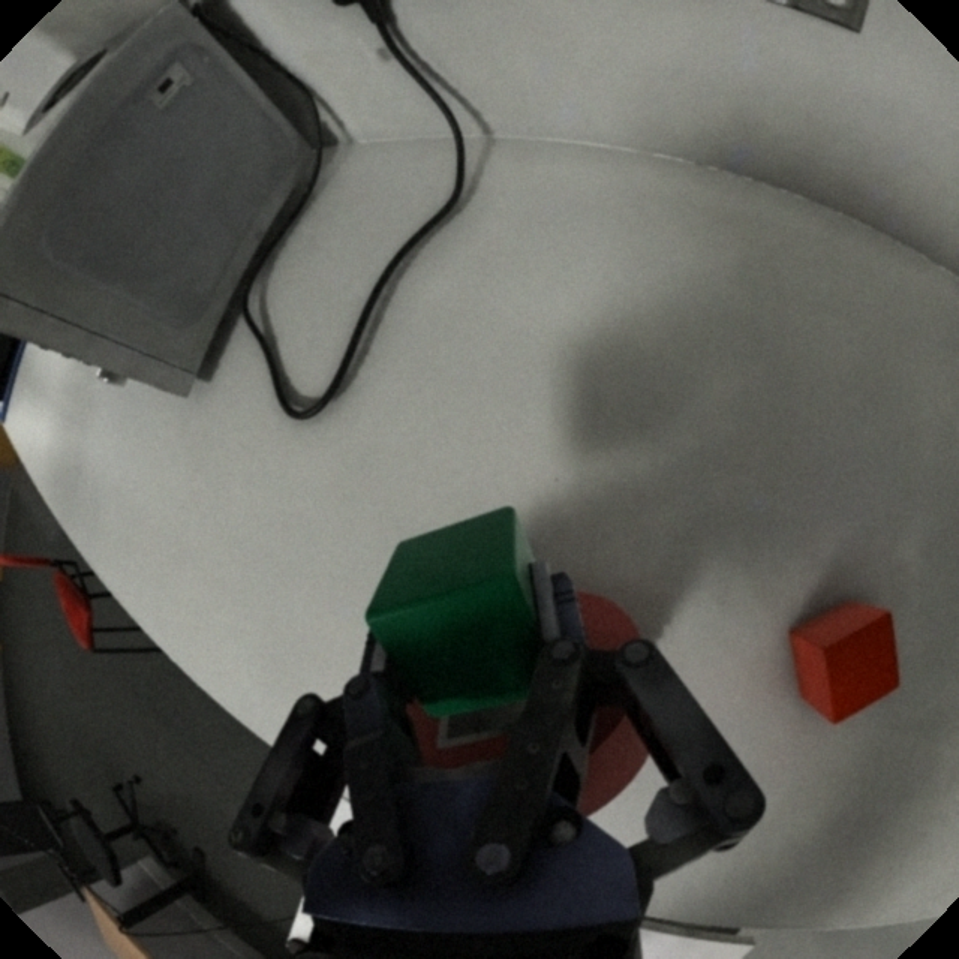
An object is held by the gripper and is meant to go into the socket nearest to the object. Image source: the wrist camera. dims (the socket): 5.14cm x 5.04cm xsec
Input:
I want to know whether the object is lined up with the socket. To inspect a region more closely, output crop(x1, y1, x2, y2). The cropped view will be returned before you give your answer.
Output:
crop(390, 510, 700, 820)
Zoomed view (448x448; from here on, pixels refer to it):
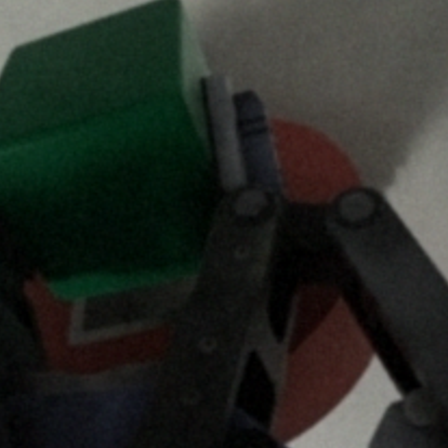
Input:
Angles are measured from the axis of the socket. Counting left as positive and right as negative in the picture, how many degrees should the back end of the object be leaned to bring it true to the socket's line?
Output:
4°
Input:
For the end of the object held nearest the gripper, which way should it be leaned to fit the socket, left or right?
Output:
left
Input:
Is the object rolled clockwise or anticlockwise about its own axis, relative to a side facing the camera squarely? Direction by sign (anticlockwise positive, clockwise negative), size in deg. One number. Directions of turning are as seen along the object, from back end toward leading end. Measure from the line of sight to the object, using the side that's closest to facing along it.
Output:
-20
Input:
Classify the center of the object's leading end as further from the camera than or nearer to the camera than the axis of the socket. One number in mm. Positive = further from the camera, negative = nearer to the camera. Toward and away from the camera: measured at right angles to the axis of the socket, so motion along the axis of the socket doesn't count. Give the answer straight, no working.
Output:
-3.8
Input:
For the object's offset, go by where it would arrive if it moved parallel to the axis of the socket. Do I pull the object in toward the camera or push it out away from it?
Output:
Push it out away from the camera, 3.8 mm.
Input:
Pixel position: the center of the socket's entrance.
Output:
(169, 243)
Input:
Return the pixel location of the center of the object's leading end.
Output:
(154, 218)
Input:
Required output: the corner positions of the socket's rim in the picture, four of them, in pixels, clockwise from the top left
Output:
(99, 208), (244, 159), (262, 286), (81, 332)
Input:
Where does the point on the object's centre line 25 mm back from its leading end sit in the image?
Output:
(119, 149)
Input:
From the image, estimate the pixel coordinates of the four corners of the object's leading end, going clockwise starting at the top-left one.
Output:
(82, 180), (235, 138), (251, 264), (58, 304)
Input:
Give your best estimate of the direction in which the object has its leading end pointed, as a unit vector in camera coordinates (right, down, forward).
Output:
[0.37, 0.88, 0.29]
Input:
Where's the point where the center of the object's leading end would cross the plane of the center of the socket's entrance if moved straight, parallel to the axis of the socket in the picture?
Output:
(175, 249)
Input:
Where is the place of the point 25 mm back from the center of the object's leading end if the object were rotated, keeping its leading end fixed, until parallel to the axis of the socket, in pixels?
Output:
(112, 151)
